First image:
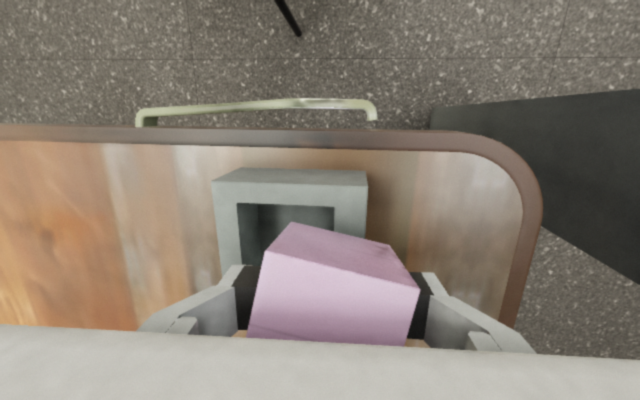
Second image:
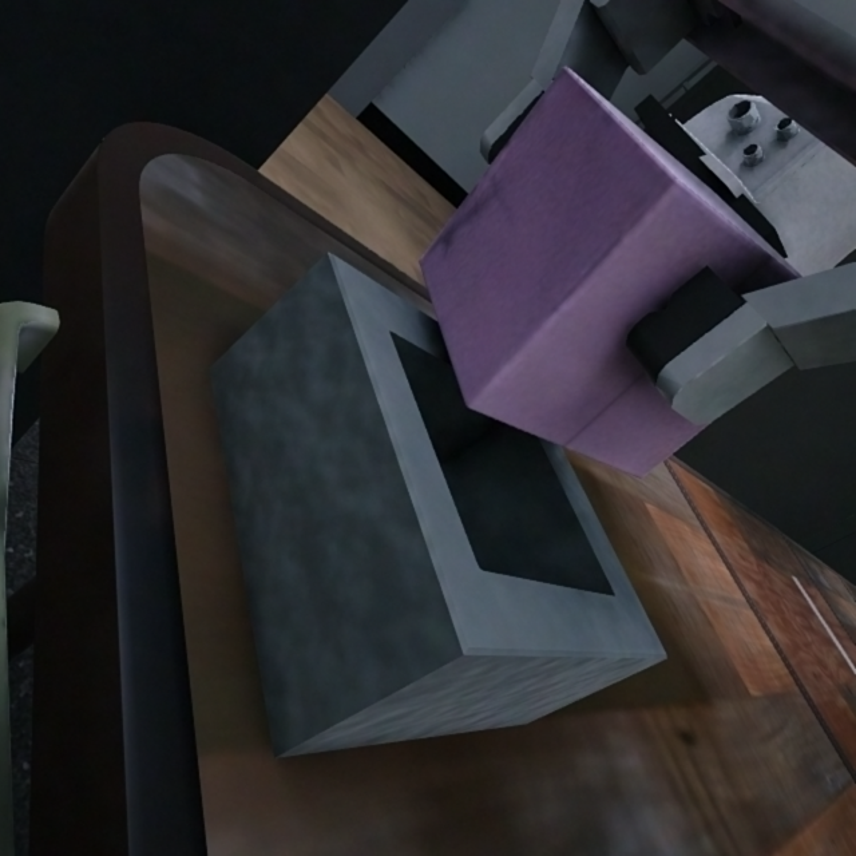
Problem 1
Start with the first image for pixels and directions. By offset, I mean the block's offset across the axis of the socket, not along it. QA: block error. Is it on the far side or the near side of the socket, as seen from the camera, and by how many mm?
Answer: Far side, 2.8 mm
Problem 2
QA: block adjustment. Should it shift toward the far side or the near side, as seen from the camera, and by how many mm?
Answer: Near side, 2.8 mm
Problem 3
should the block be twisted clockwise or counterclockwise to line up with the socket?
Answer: counterclockwise
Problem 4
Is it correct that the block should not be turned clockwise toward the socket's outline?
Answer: Yes
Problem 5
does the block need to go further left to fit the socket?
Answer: yes
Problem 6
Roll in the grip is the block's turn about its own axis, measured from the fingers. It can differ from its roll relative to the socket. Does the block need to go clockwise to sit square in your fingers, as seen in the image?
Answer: No
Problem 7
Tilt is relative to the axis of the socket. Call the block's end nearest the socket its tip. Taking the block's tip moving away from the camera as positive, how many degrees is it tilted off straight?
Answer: 12°
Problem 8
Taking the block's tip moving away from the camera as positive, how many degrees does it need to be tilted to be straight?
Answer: -12°
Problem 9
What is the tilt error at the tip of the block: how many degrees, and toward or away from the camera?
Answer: 12° away from the camera
